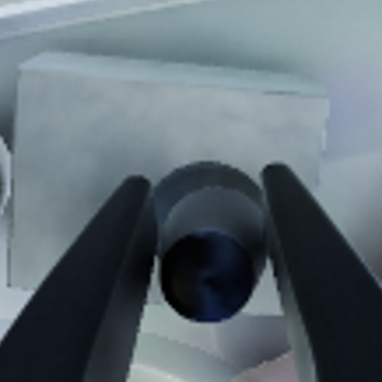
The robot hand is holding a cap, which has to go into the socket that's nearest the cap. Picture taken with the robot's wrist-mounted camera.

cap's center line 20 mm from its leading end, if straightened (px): (215, 273)
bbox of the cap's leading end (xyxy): [162, 186, 271, 292]
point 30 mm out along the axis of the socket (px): (203, 271)
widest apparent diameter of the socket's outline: 127 px
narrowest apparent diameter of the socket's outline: 119 px
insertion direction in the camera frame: [0.02, -0.16, 0.99]

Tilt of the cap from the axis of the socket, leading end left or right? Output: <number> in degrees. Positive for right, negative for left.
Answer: +2.5
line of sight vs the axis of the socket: 17.4°

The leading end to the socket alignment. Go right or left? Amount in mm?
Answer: 2.2 mm left

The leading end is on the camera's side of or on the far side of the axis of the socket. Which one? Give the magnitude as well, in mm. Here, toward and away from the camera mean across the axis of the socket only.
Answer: 1.9 mm to the far side

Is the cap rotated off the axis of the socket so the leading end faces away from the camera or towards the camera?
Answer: away

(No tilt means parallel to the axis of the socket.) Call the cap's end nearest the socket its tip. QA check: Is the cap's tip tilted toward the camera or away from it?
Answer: The tip is tilted 7.6° away from the camera.
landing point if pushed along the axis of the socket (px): (217, 232)
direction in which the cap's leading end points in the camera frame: [0.06, -0.02, 1.00]
